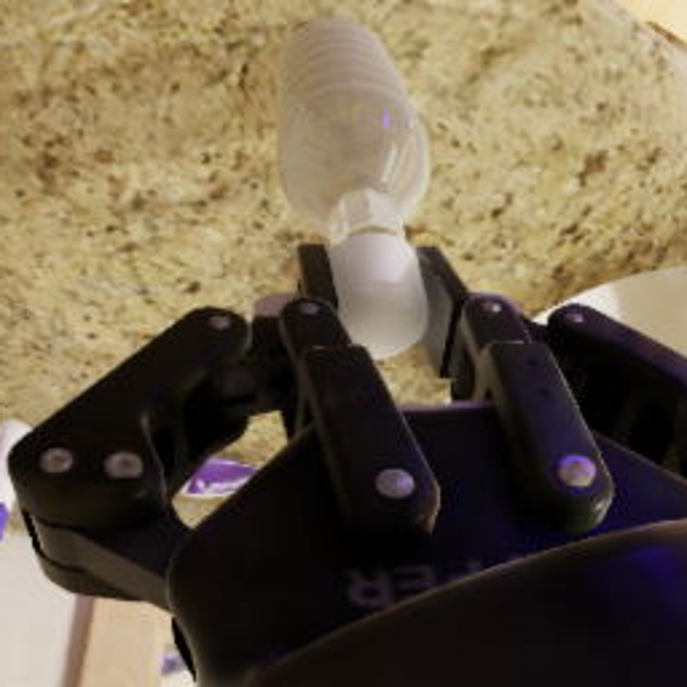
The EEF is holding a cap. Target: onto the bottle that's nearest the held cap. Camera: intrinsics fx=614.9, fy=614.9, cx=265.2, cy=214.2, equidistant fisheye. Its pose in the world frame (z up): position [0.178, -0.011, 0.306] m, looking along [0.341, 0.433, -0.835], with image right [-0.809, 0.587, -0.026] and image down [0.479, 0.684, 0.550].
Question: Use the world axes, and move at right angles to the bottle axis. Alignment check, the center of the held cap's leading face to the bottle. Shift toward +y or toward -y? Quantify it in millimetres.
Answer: 4.9 mm +y
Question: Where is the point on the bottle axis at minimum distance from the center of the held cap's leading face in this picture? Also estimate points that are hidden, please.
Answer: (376, 281)
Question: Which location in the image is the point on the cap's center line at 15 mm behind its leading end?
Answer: (375, 311)
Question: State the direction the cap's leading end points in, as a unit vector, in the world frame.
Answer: [-0.04, -0.11, -0.99]
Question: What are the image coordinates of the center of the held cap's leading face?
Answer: (368, 270)
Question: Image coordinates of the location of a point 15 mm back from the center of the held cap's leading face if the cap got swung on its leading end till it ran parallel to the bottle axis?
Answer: (374, 306)
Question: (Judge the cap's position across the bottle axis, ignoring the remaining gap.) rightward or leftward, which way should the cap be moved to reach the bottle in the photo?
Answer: rightward
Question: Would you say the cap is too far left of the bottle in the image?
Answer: Yes
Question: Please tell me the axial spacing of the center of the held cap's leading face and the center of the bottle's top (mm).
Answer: 13.9
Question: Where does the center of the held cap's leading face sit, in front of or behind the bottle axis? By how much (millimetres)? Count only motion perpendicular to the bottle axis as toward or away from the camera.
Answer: 4.6 mm in front
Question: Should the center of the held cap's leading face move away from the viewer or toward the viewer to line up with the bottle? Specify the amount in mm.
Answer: 4.6 mm away
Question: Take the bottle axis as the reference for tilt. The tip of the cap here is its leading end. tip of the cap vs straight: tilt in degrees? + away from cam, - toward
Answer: -7.0°
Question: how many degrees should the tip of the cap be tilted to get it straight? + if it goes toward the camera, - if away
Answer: -7.0°
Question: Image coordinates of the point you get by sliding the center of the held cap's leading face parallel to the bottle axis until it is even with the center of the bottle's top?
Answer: (363, 241)
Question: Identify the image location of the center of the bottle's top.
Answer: (371, 252)
